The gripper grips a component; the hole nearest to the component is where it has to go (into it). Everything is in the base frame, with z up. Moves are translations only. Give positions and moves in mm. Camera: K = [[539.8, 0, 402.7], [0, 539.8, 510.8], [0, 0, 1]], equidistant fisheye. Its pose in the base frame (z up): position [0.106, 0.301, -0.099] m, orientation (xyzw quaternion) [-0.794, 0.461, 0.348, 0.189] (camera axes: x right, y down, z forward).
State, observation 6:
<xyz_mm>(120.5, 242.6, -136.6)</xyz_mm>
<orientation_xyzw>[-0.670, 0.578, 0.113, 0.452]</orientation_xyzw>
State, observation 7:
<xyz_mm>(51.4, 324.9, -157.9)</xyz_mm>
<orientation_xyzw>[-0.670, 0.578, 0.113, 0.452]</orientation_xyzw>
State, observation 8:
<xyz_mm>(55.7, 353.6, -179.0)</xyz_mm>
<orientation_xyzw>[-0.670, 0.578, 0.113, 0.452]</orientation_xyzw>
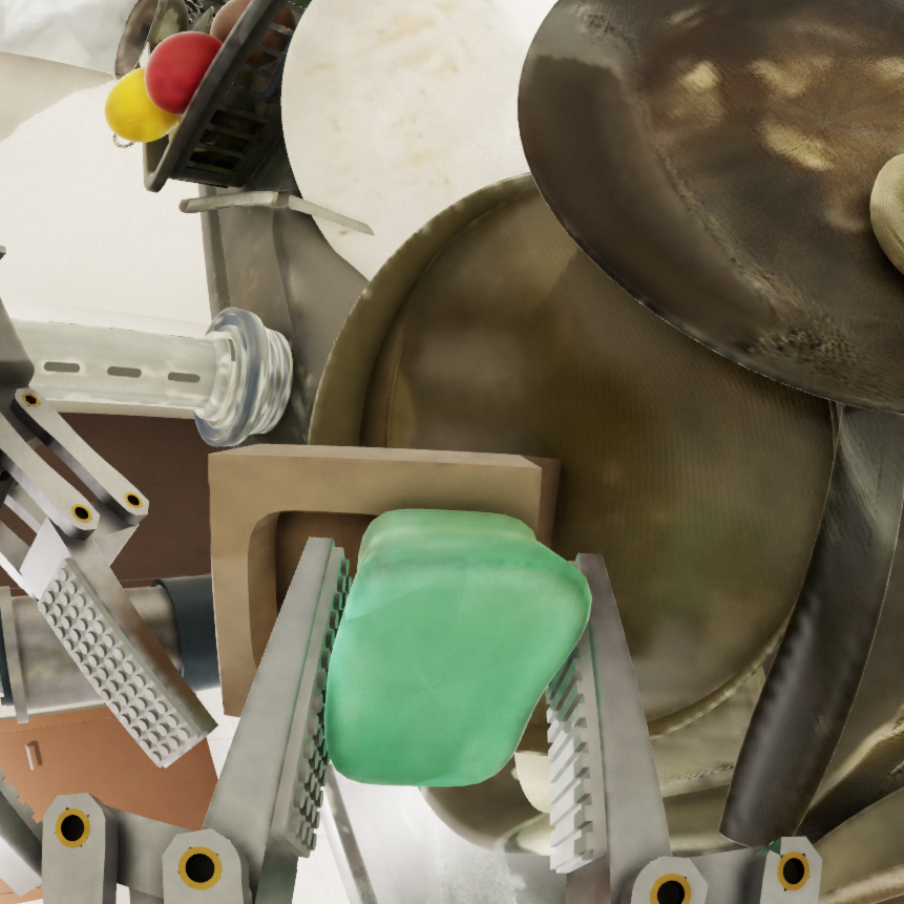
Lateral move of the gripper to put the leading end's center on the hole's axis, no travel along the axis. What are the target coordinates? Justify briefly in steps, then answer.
Now at (55.7, 353.6, -179.0)
Move by (-11.0, 17.2, 18.4)
x: 55.7 - 11.0 = 44.7
y: 353.6 + 17.2 = 370.8
z: -179.0 + 18.4 = -160.6
Final answer: (44.7, 370.8, -160.6)
